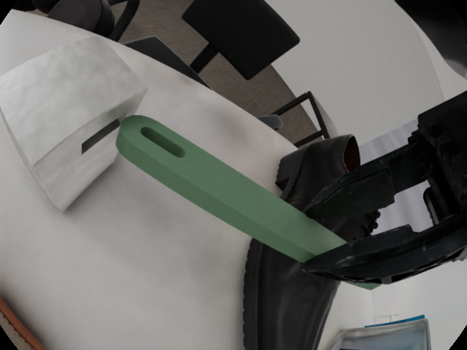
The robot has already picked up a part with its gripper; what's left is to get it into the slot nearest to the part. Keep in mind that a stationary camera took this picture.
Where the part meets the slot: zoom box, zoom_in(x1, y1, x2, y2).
zoom_in(50, 60, 330, 340)
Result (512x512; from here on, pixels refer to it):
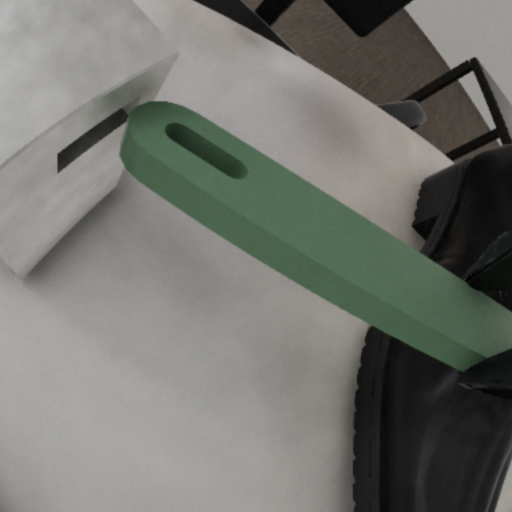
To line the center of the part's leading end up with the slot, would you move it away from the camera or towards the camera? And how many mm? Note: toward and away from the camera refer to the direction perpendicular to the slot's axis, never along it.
0 mm
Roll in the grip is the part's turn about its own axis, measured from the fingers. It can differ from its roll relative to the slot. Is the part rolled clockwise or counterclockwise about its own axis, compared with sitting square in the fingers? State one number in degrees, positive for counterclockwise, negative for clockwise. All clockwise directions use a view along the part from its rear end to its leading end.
-15
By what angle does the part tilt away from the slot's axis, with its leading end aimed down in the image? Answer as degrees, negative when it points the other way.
13
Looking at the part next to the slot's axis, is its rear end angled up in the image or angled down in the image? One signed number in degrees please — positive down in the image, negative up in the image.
-13
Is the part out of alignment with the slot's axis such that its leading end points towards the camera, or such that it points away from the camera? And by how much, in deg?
Away, 6°
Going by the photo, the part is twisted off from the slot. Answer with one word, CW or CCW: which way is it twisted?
CW
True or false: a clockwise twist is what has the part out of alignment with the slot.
True
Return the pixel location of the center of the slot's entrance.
(98, 133)
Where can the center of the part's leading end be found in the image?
(132, 120)
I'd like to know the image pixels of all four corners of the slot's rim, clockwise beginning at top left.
(57, 153), (141, 95), (131, 118), (56, 174)
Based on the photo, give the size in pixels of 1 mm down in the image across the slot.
4.7
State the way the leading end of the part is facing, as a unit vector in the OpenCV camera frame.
[-0.81, -0.52, -0.26]
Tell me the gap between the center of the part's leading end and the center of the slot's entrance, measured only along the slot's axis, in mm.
4 mm
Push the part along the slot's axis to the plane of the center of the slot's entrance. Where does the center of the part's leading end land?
(122, 109)
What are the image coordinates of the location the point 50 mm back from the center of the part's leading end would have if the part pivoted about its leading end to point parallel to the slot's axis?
(290, 280)
